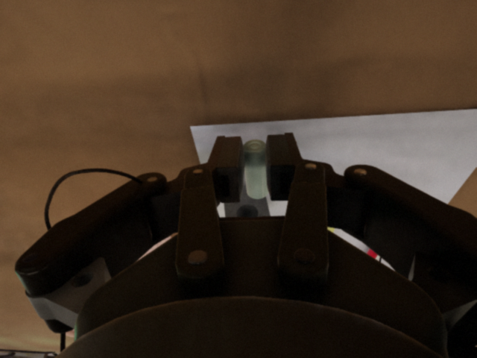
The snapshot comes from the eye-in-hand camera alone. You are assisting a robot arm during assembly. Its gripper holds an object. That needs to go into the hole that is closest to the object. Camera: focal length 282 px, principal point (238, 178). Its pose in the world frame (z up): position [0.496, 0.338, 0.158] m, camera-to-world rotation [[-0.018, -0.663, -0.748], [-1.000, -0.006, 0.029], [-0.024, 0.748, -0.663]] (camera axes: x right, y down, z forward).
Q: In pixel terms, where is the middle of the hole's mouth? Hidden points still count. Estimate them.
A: (247, 213)

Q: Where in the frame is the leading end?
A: (257, 191)

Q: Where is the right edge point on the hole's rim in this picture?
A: (258, 212)

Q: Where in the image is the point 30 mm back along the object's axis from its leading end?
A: (255, 157)

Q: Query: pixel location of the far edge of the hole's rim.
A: (246, 204)

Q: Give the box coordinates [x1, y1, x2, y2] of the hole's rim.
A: [236, 204, 258, 222]

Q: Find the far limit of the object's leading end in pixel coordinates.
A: (256, 184)

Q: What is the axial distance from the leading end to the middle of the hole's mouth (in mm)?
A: 26 mm

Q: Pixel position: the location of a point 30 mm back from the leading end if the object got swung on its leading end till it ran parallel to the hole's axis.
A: (255, 160)

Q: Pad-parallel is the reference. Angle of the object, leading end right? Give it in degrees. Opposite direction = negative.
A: 1

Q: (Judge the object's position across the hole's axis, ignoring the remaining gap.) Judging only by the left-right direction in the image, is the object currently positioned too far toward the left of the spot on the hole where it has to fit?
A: No

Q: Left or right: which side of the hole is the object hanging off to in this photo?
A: right

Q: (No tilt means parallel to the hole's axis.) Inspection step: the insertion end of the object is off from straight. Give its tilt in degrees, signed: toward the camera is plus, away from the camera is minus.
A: 7°

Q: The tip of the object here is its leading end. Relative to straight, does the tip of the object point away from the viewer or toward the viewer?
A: toward

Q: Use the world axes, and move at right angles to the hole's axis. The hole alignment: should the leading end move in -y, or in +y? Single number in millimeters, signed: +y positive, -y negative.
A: 9

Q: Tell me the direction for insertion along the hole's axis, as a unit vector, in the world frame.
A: [-1.00, -0.07, 0.00]

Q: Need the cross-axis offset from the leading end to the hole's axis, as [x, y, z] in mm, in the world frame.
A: [-0.7, 9.0, -0.1]
